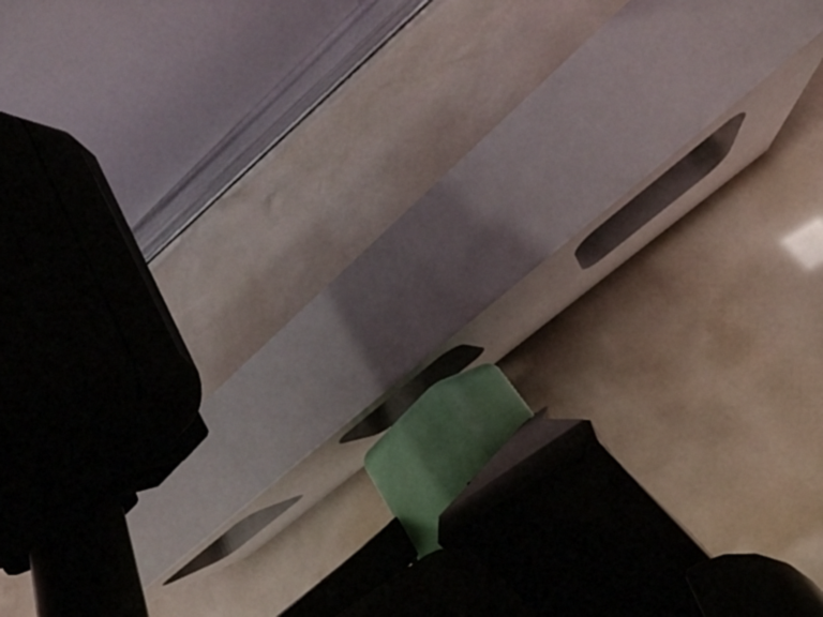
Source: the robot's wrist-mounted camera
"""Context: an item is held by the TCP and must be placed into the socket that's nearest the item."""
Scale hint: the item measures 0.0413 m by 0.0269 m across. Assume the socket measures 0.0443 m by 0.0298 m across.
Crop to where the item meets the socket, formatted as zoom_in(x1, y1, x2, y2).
zoom_in(280, 220, 570, 510)
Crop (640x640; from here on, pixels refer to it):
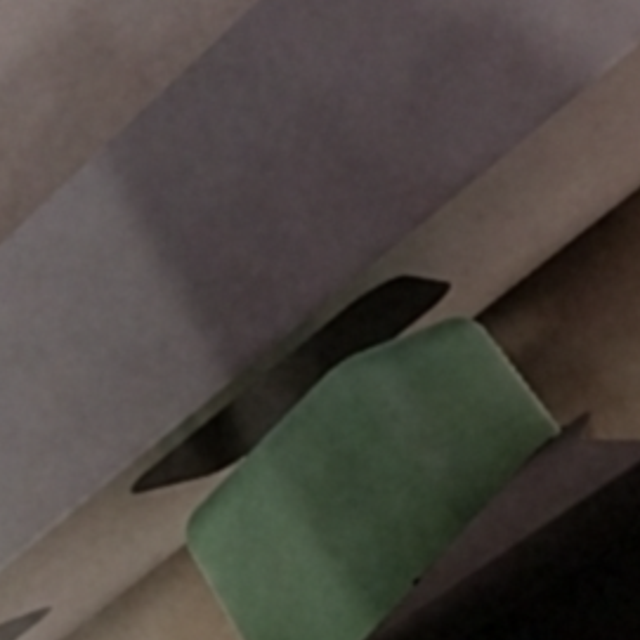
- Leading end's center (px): (318, 417)
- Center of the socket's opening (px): (296, 386)
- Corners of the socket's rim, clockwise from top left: (110, 500), (389, 272), (462, 284), (227, 471)
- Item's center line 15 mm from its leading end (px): (389, 527)
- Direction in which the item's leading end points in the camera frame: [-0.54, -0.76, 0.36]
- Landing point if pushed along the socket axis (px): (291, 377)
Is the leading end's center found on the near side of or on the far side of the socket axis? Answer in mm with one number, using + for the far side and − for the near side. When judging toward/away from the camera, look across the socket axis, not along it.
-5.7
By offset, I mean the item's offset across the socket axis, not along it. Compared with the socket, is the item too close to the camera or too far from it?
Too close
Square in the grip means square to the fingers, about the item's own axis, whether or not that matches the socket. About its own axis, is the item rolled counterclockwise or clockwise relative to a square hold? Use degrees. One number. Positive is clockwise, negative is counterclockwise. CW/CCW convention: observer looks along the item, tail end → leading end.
-20
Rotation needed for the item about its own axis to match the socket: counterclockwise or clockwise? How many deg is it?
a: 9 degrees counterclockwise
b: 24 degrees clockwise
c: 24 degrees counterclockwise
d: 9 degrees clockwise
b
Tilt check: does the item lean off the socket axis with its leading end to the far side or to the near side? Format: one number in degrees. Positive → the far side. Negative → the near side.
0
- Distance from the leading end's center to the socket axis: 5.7 mm
